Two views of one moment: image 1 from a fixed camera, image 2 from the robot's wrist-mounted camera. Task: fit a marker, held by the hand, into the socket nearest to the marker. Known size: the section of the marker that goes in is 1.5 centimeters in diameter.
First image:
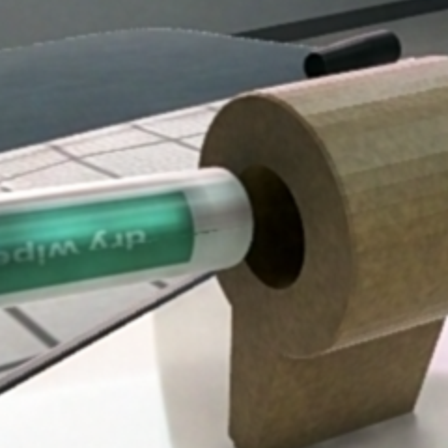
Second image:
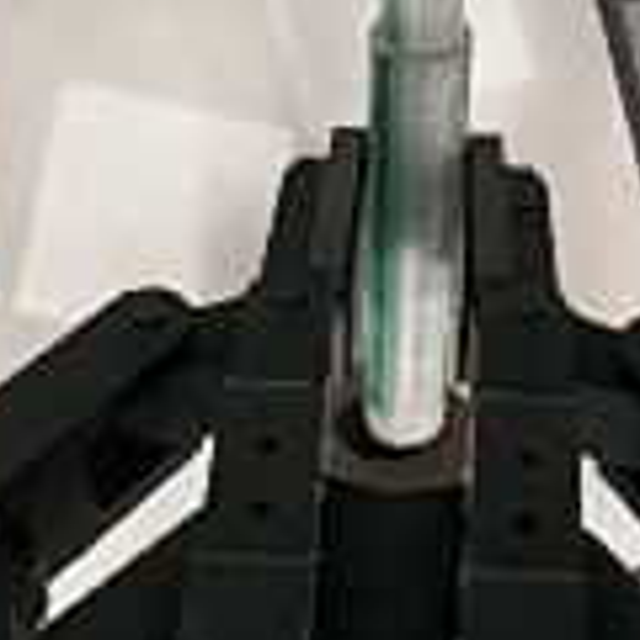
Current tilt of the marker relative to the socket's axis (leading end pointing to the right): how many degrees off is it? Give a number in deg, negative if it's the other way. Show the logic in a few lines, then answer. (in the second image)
Leading end at (403, 419)
50 mm back along its center line: (413, 228)
If it were straight, that would be at (437, 211)
The difference has a component of 21.5 px to the left
At about 5.97 px/mm, that's 21.5 / 5.97 = 3.6 mm
Its tail end leans asin(3.6 / 50) = 4° that way, so its leading end points to the right
Answer: 4
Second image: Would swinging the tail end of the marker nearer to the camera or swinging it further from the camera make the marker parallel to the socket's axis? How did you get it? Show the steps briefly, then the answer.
If it were straight, the marker would be seen about 46° from end-on
It's seen about 39° from end-on
Its tail end leans 46 - 39 = 7° nearer to the camera, so its leading end points further from the camera
Answer: further
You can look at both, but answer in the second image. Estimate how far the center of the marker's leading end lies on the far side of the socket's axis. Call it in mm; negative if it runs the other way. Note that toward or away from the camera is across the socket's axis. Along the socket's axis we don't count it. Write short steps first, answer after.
The second image: leading end at (403, 419), socket at (383, 427)
The first image: leading end at (225, 216), socket at (266, 227)
Let g be the gap along the axis, d the offset away from the second image's camera, and s the offset to the right in the second image
s ≈ 3.6 mm
In the second image it looks 2.2 mm out along the axis: 0.71 g + 0.7 d - 0.01 s = 2.2
In the first image it looks -3.0 mm across the axis (down is positive): 0.89 d - 0.45 s = -3.0
Solving: g = 4.7 mm, d = -1.6 mm
Answer: -1.6
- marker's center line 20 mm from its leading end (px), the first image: (110, 234)
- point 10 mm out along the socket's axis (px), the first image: (208, 241)
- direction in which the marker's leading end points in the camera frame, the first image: [0.89, -0.13, 0.44]
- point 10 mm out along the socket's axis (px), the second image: (388, 391)
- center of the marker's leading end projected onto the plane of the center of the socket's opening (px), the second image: (400, 435)
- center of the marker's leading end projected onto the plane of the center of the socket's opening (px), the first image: (252, 210)
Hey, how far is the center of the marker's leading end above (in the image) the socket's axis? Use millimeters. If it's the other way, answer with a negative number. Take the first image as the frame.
2.9
